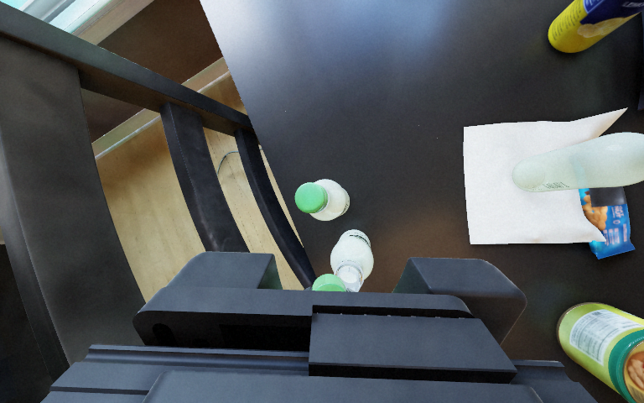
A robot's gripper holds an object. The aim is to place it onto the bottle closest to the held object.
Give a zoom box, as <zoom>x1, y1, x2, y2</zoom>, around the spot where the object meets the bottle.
<zoom>290, 250, 390, 350</zoom>
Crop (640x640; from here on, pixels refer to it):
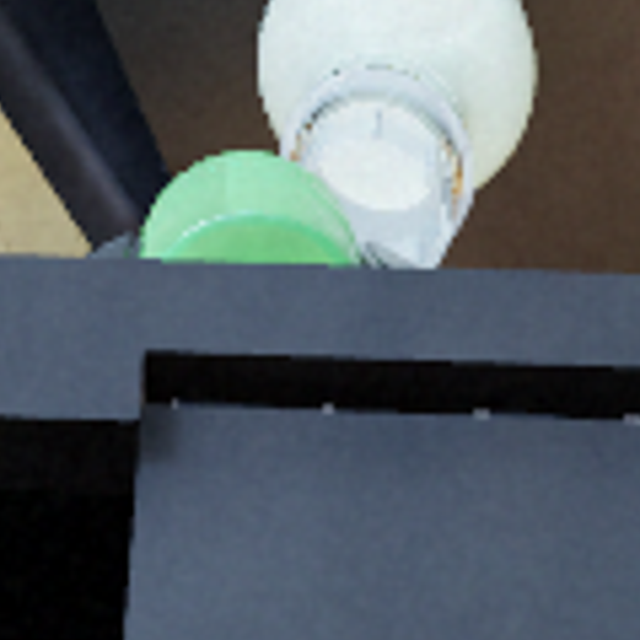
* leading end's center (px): [248, 261]
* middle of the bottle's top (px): [367, 219]
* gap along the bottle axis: 9 mm
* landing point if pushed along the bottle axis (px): [259, 231]
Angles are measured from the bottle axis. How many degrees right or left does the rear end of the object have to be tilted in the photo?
10° left.
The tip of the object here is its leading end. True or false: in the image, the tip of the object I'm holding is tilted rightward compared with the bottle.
False
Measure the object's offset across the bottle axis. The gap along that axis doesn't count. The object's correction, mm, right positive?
12 mm
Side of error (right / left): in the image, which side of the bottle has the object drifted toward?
Left
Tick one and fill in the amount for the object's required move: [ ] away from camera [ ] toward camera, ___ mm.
Toward camera, 6 mm
